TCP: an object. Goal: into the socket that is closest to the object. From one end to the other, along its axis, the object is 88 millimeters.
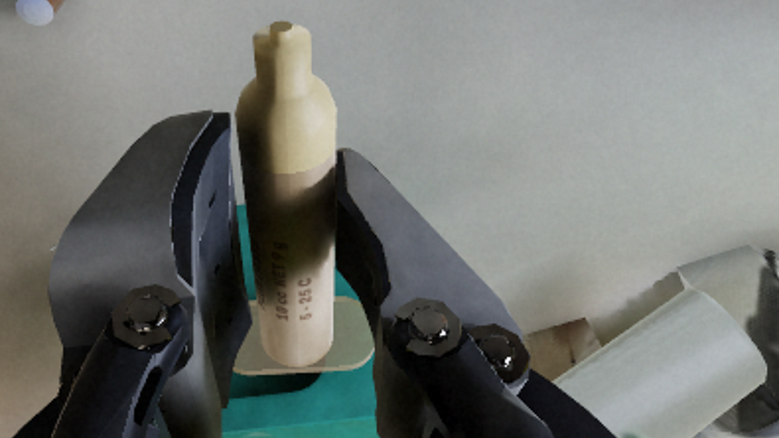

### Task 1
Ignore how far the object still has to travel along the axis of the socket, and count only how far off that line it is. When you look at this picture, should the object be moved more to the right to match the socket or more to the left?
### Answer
left
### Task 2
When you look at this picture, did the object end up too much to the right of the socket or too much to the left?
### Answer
right
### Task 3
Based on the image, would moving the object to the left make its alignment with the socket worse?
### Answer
No
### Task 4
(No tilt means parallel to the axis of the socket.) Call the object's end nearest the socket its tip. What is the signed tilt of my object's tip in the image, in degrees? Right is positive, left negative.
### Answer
-7.5°
